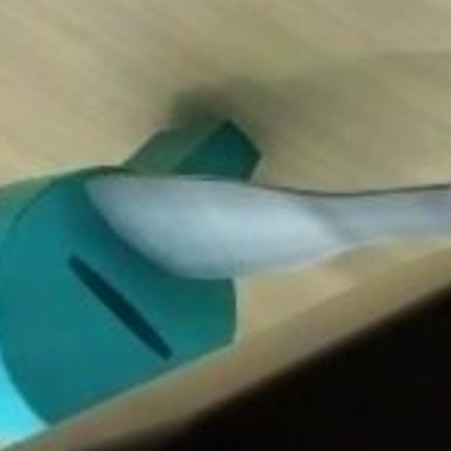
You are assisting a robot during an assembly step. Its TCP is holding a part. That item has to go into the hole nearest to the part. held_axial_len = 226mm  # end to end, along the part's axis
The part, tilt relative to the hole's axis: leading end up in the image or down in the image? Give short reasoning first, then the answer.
Leading end at [118, 228]
50 mm back along its center line: [302, 215]
If it were straight, that would be at [318, 200]
The difference has a component of 13.4 px down in the image
At about 7.37 px/mm, that's 13.4 / 7.37 = 1.8 mm
Its back end leans asin(1.8 / 50) = 2° that way, so its leading end points up in the image
Answer: up
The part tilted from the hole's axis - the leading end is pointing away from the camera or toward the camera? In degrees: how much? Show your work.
If it were straight, the part would be seen about 33° from end-on
It's seen about 29° from end-on
Its back end leans 33 - 29 = 4° toward the camera, so its leading end points away from the camera
Answer: 4° away
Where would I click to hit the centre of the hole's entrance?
[121, 307]
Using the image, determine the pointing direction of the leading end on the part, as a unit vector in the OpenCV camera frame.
[-0.65, 0.03, 0.76]
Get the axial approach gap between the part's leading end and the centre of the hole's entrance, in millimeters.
2.0
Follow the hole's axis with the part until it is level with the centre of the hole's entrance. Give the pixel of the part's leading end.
[111, 229]
